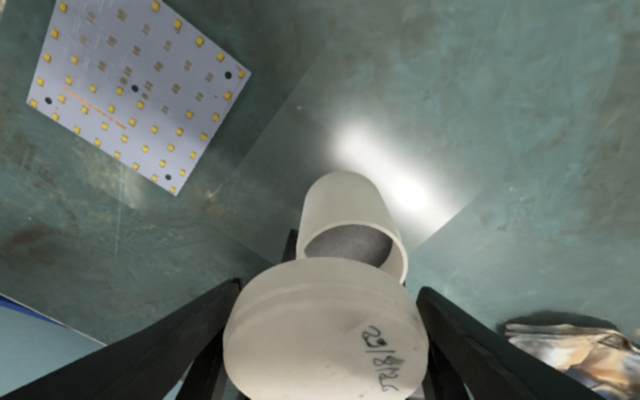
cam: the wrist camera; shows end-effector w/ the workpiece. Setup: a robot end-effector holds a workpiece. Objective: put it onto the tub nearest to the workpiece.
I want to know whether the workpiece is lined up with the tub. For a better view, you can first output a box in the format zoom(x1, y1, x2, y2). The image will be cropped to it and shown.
zoom(210, 100, 510, 400)
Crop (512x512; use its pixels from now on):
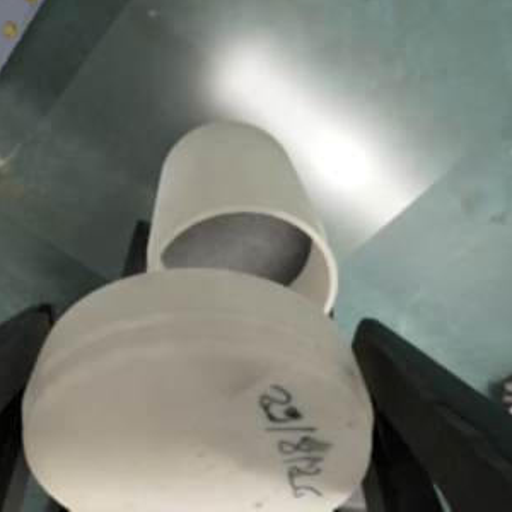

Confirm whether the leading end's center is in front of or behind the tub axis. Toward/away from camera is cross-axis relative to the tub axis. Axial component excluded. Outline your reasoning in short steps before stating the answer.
Leading end at (196,384), tub at (241,289)
Gap along the axis ≈ 36.3 mm
Pushed straight on, it lands at (196,273)
Its miss has a component of 18.6 px toward the viewer
Scale that way ≈ 2.94 px/mm
Offset = 18.6 / 2.94 = 6.3 mm
Final answer: In front

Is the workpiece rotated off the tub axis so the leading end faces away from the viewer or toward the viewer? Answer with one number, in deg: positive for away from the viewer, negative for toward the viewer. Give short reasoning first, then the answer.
Leading end at (196,384)
10 mm back along its center line: (195,433)
If it were straight, that would be at (196,430)
The difference has a component of 3.0 px away from the viewer
At about 3.73 px/mm, that's 3.0 / 3.73 = 0.8 mm
Its back end leans asin(0.8 / 10) = 5° that way, so its leading end points toward the viewer
Final answer: -5

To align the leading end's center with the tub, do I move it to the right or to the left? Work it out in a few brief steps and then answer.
Leading end at (196,384), tub at (241,289)
Gap along the axis ≈ 36.3 mm
Pushed straight on, it lands at (196,273)
Its miss has a component of 43.6 px to the left
Scale that way ≈ 3.63 px/mm
Offset = 43.6 / 3.63 = 12.0 mm
Final answer: Right

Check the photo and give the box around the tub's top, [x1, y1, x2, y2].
[146, 206, 337, 359]

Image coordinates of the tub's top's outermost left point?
(145,294)

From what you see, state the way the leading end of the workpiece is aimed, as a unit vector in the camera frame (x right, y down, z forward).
[0.03, -0.49, 0.87]

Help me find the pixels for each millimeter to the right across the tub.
3.6
